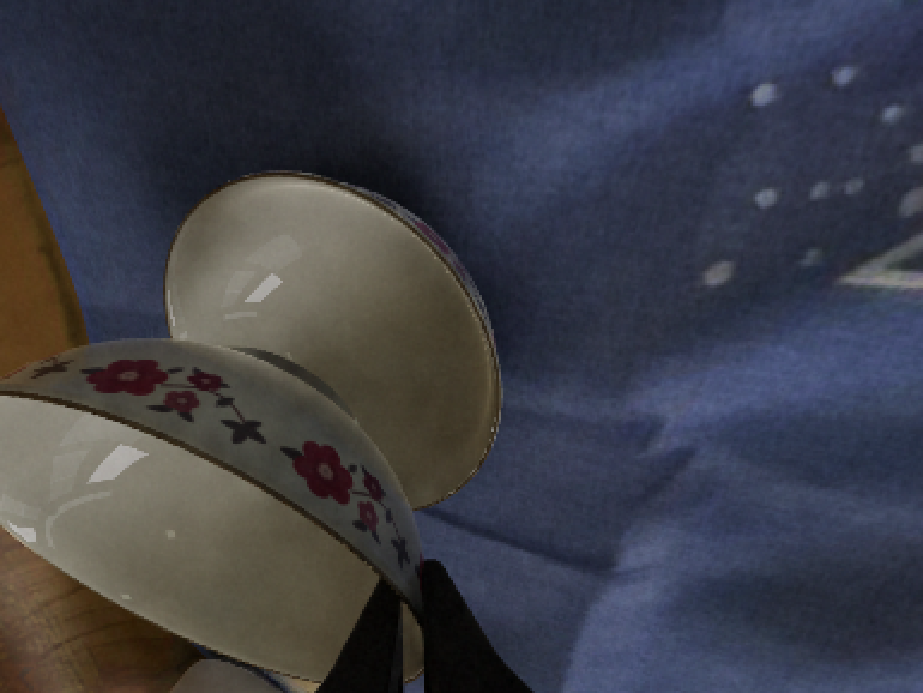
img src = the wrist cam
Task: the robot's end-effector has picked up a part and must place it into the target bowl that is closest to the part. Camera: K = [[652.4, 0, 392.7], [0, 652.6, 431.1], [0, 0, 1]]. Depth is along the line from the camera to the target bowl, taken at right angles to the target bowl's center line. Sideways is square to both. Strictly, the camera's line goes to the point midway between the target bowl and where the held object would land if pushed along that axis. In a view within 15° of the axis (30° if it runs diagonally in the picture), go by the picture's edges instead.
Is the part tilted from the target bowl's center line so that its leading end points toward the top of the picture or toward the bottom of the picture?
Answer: Up
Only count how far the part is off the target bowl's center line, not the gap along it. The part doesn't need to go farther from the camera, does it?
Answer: Yes, it does.
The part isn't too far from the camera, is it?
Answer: No, it isn't.
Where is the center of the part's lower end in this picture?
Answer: (276, 414)
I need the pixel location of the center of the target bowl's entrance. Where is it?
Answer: (318, 368)
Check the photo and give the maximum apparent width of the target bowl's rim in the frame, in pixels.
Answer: 374
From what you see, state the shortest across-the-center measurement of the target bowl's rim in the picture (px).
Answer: 268
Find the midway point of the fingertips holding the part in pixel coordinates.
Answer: (411, 593)
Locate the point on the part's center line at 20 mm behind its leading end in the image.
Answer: (231, 491)
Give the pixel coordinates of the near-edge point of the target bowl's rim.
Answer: (432, 255)
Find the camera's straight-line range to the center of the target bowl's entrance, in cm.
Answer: 15.9 cm
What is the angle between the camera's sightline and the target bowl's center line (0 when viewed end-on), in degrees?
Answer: 44.5
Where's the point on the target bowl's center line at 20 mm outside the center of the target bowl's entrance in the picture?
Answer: (272, 413)
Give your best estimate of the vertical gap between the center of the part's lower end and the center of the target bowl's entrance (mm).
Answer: 24.0
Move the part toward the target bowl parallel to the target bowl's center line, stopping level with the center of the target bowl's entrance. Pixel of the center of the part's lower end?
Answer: (332, 359)
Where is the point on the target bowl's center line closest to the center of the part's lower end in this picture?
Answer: (262, 423)
